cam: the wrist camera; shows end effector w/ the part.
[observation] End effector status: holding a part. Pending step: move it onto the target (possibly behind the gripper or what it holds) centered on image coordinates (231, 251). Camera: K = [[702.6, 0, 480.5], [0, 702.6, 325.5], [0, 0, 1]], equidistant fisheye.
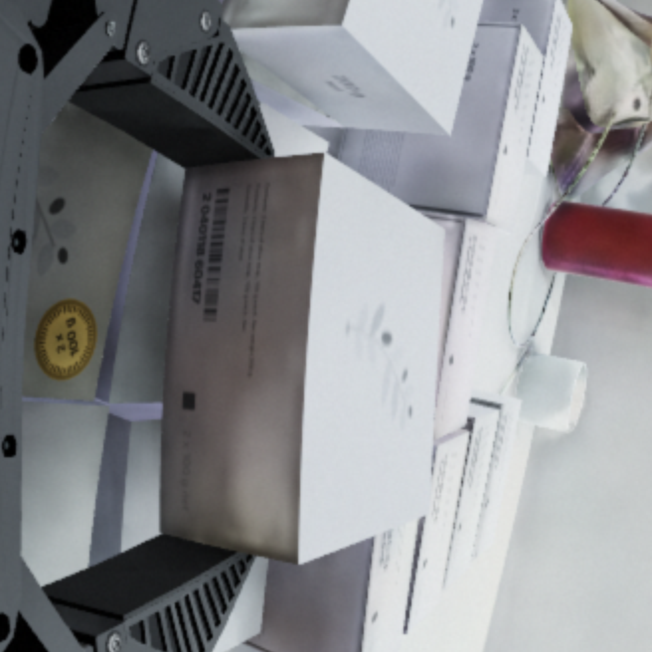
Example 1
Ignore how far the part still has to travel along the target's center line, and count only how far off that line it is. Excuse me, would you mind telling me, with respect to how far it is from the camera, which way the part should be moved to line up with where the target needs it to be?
Nearer the camera
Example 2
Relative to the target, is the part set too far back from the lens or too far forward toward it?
Too far back from the lens, 5 mm.
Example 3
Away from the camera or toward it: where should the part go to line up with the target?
Toward it
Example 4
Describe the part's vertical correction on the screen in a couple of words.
Move it up
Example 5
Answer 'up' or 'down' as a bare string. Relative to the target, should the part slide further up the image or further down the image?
up
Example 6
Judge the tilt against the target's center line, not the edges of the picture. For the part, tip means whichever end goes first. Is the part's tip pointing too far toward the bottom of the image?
Yes
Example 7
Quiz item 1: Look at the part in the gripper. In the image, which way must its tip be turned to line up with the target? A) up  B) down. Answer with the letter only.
A
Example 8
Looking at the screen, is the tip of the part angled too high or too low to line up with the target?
Too low
